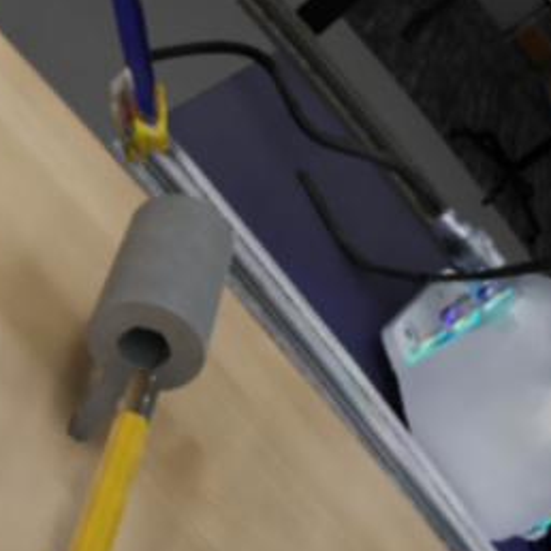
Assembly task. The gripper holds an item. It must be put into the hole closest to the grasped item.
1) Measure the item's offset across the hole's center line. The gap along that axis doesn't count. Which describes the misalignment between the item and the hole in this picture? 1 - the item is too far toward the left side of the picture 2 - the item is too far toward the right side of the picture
2
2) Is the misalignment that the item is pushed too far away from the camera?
No
